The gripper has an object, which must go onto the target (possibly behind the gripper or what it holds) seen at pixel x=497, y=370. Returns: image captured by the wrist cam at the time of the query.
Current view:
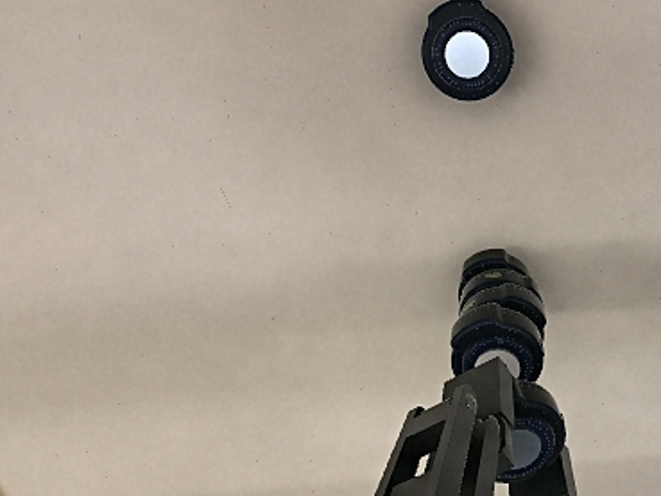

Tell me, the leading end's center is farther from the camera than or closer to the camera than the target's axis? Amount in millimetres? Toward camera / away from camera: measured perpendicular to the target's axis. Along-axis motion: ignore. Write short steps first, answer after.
Leading end at [507, 418], target at [497, 370]
Gap along the axis ≈ 14.8 mm
Pushed straight on, it lands at [506, 386]
Its miss has a component of 16.4 px farther from the camera
Scale that way ≈ 2.62 px/mm
Offset = 16.4 / 2.62 = 6.3 mm
So: farther, 6.3 mm

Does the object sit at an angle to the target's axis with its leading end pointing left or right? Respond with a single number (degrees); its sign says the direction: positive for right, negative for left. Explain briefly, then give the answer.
Leading end at [507, 418]
10 mm back along its center line: [513, 442]
If it were straight, that would be at [508, 442]
The difference has a component of 5.1 px right
At about 3.65 px/mm, that's 5.1 / 3.65 = 1.4 mm
Its tail end leans asin(1.4 / 10) = 8° that way, so its leading end points left
So: -8
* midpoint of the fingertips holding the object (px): [509, 424]
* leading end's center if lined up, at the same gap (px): [497, 401]
